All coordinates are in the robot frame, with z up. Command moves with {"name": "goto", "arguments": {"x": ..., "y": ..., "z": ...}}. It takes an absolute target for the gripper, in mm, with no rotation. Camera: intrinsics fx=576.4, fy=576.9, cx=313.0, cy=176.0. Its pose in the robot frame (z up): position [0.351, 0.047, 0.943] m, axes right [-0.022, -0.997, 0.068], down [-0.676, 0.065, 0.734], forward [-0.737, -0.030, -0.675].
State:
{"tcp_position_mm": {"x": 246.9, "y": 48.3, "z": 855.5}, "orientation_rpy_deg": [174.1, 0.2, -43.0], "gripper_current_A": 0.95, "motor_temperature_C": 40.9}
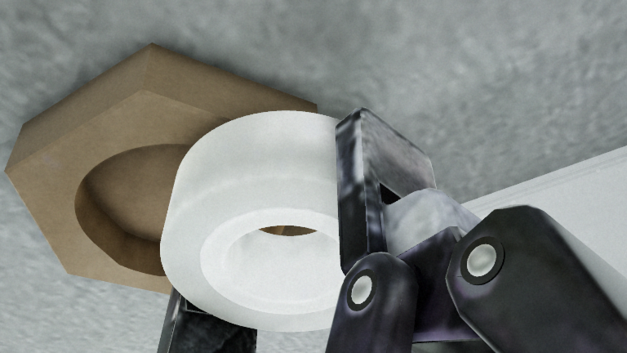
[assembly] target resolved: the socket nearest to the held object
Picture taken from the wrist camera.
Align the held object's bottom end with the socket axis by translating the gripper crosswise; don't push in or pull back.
{"name": "goto", "arguments": {"x": 232.8, "y": 76.5, "z": 855.5}}

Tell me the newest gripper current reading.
0.95 A
